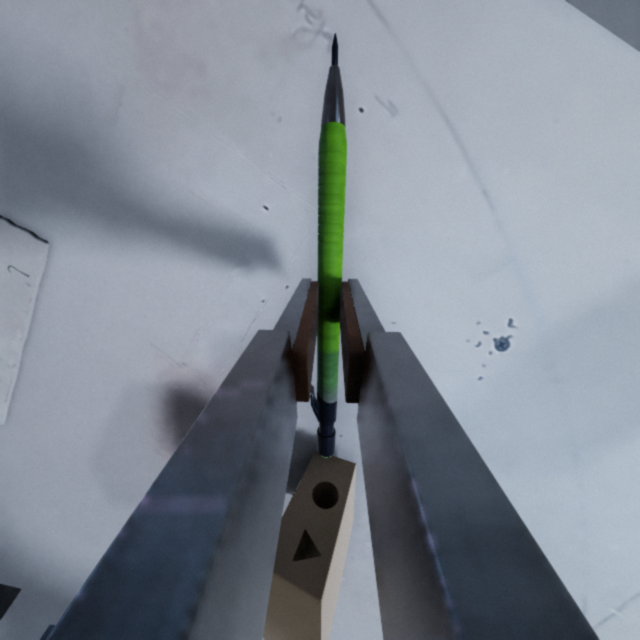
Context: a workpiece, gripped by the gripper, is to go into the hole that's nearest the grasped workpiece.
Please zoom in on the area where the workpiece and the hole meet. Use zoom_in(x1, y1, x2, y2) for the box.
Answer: zoom_in(260, 390, 410, 540)
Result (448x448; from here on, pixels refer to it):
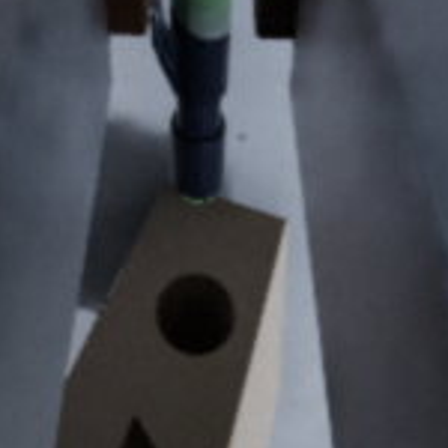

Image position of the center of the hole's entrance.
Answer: (195, 312)

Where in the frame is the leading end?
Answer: (197, 179)

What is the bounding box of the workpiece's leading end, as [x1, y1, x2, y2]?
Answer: [170, 156, 223, 204]

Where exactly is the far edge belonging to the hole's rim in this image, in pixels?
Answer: (196, 273)

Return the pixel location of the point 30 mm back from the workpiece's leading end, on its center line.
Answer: (200, 32)

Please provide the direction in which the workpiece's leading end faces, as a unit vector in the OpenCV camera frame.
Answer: [-0.01, 0.96, 0.29]

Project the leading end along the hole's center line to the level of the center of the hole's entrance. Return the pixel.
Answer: (195, 279)

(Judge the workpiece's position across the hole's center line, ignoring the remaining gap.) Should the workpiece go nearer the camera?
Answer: Yes

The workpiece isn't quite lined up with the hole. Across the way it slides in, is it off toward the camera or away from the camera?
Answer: away

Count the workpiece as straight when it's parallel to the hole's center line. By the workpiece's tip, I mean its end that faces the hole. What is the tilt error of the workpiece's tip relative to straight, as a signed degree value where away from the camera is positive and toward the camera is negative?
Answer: +6°

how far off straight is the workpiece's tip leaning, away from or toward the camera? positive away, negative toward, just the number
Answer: +6°
